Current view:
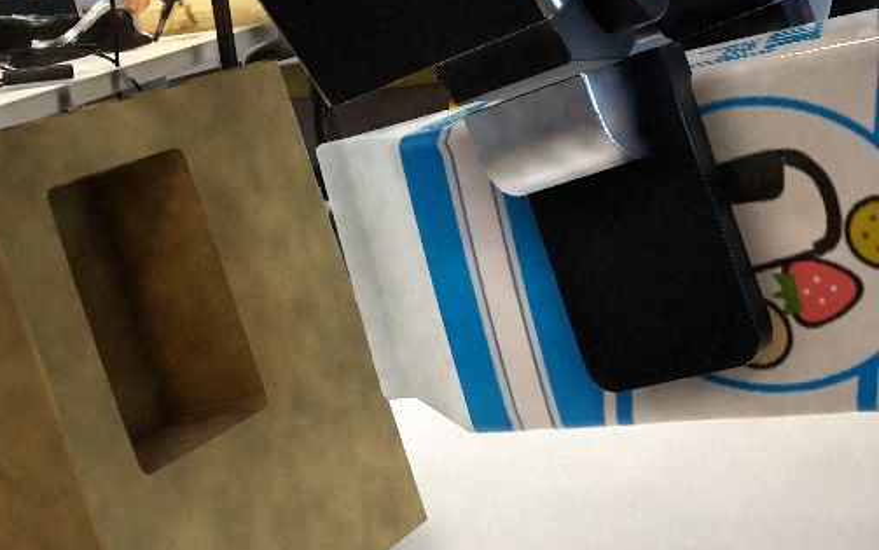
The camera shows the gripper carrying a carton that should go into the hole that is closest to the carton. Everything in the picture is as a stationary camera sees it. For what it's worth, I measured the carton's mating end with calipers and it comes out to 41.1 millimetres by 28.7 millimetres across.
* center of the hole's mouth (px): [163, 304]
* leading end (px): [350, 274]
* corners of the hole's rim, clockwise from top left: [41, 189], [182, 144], [270, 406], [142, 479]
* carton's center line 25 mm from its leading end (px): [486, 254]
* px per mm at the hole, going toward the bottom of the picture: 6.7
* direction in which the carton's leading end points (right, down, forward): [-0.77, 0.13, 0.63]
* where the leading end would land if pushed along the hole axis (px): [264, 295]
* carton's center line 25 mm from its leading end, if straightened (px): [486, 241]
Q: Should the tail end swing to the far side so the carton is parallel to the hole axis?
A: yes
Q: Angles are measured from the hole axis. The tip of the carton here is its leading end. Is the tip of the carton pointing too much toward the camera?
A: No
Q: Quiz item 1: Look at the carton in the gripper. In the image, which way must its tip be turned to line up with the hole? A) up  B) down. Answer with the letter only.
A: B
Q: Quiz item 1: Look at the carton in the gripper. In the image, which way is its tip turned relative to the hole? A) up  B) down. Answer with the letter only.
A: A
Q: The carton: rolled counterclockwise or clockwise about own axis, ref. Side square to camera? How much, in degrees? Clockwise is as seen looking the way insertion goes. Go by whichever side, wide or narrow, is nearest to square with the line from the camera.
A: 11 degrees counterclockwise
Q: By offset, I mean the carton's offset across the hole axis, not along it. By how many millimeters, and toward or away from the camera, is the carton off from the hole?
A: 23 mm away from the camera.
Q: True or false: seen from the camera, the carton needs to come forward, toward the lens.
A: True
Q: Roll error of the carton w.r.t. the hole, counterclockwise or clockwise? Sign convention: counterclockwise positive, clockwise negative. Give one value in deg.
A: 1
